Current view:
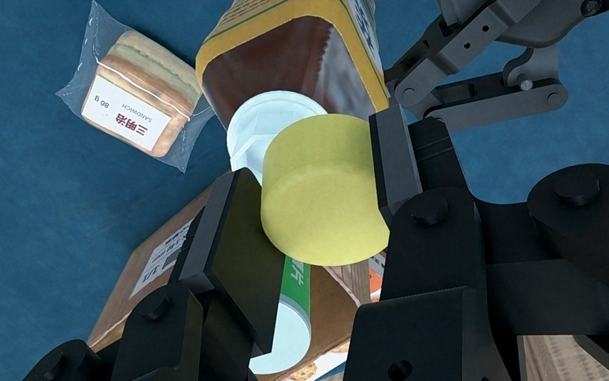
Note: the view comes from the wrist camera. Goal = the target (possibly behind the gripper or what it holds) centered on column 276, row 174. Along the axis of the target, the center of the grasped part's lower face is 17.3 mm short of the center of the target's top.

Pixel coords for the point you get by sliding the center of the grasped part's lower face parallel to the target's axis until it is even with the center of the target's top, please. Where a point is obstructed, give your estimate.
(331, 134)
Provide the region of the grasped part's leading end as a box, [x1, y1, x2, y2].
[262, 113, 396, 215]
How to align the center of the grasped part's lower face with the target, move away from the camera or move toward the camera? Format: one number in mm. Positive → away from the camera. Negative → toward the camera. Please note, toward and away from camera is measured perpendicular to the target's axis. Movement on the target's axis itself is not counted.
14
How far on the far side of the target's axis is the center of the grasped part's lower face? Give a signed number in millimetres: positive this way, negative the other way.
-14
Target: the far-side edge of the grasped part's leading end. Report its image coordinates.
(320, 215)
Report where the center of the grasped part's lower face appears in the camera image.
(329, 168)
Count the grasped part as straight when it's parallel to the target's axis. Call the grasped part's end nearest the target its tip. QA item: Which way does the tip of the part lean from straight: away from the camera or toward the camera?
The tip leans 9° toward the camera.
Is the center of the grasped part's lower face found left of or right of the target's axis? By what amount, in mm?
13 mm right
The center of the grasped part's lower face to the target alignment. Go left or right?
left
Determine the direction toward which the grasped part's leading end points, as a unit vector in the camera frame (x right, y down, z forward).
[-0.01, -0.67, 0.74]
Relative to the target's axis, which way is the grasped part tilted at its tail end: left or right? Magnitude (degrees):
5° right
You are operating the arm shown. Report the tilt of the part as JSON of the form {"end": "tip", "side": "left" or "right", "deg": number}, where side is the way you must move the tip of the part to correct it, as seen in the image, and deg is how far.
{"end": "tip", "side": "right", "deg": 5}
